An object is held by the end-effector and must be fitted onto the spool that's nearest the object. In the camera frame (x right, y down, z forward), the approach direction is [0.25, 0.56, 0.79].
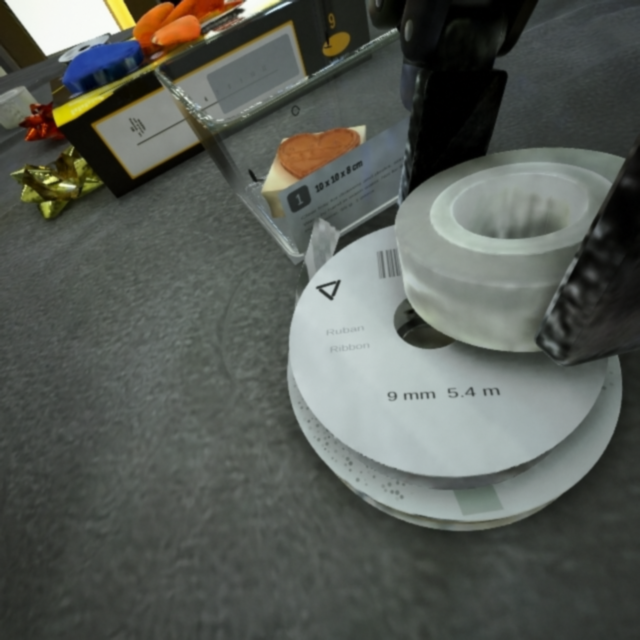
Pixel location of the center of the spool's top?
[428, 318]
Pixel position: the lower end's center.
[505, 268]
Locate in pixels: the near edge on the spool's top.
[402, 471]
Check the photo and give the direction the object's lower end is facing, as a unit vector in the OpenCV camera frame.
[0.28, 0.67, 0.68]
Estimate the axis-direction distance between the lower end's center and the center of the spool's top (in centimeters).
0.78
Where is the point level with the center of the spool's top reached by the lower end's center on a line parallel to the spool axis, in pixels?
[501, 287]
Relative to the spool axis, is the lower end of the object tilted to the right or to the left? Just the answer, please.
Right
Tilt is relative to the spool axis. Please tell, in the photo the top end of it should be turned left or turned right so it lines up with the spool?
right
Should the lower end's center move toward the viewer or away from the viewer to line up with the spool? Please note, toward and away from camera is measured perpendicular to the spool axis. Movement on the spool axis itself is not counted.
Toward
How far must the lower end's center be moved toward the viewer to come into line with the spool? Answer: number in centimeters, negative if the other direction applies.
1.27
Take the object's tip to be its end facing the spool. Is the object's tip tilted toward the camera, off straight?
Yes.
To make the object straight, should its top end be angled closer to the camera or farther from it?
It should be angled closer to the camera.
